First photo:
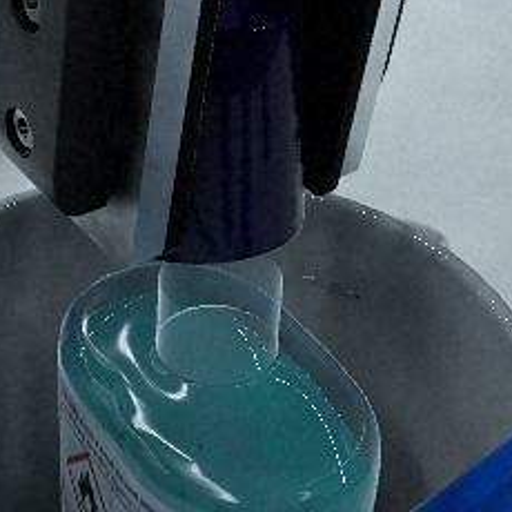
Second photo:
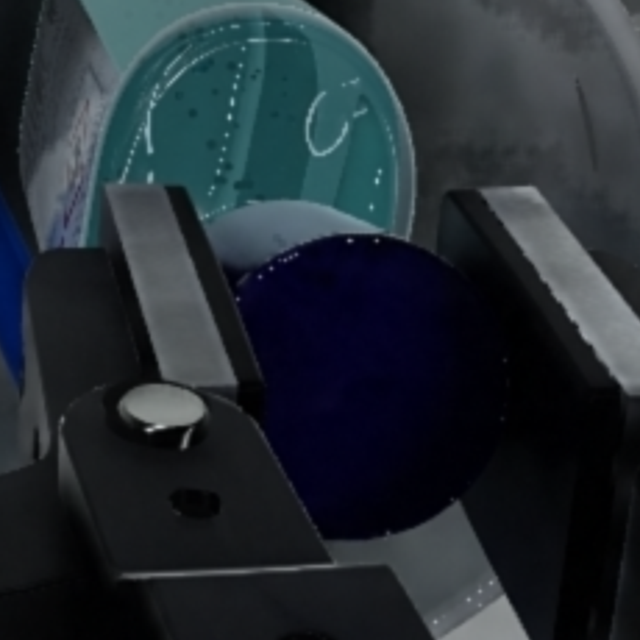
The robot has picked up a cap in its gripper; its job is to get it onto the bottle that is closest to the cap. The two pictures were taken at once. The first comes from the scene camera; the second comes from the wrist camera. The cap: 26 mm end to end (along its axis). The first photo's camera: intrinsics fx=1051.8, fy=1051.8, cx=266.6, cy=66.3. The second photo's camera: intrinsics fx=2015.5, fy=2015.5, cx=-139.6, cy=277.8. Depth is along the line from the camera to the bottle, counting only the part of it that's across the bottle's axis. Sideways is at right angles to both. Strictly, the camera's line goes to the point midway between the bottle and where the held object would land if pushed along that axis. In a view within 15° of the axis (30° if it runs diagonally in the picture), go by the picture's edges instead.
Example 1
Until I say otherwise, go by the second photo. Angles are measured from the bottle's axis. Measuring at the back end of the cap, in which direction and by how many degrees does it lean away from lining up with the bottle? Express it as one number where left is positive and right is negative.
-5°
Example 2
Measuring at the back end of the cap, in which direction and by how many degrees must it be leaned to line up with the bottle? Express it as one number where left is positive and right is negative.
+5°
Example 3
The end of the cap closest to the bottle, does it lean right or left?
It leans left.
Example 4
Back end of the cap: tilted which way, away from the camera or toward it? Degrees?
Toward the camera, 7°
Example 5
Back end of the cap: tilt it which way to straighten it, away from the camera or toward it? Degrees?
Away from the camera, 7°
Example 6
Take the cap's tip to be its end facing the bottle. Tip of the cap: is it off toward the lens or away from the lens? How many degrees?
Away from the lens, 7°
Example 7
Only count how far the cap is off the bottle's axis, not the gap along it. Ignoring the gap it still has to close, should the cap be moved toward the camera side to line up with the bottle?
No
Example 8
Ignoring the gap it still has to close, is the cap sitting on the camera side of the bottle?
Yes
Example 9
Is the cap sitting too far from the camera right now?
No
